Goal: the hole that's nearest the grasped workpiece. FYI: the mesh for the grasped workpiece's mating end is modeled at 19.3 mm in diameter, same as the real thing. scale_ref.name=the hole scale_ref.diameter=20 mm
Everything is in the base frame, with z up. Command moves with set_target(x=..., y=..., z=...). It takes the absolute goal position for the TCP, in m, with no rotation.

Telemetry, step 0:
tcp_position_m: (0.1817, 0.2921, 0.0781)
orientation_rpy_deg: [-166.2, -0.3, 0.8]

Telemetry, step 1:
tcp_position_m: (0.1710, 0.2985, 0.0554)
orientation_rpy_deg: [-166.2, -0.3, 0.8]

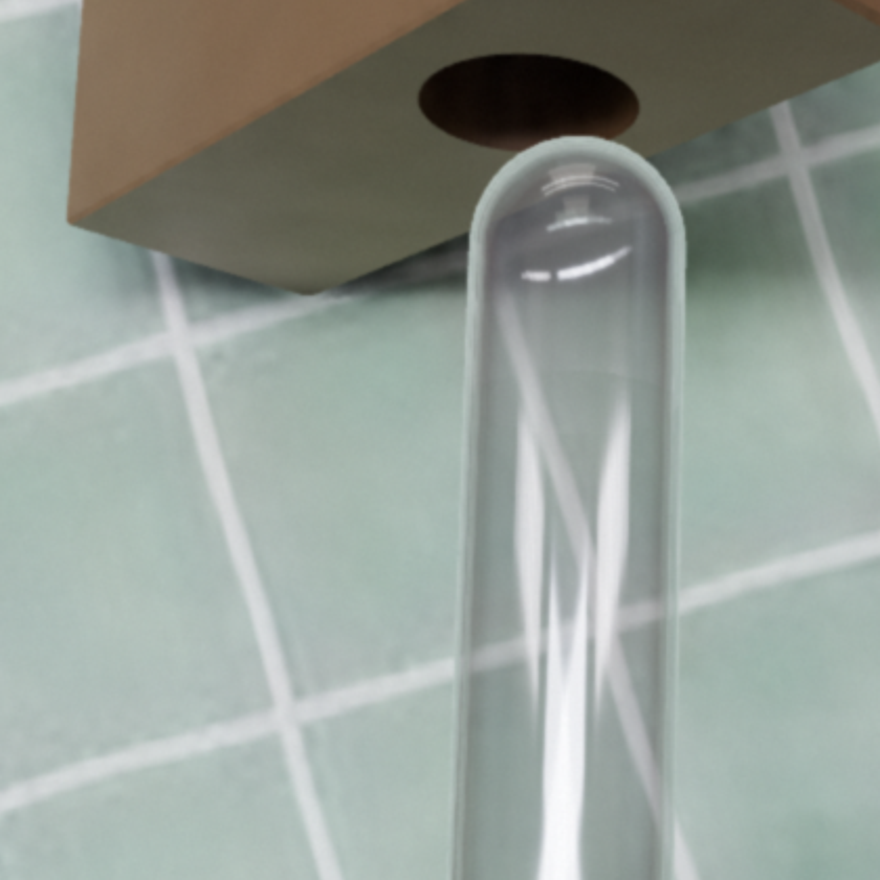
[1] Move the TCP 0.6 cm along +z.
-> set_target(x=0.1710, y=0.2985, z=0.0614)
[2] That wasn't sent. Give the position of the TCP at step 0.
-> (0.1817, 0.2921, 0.0781)
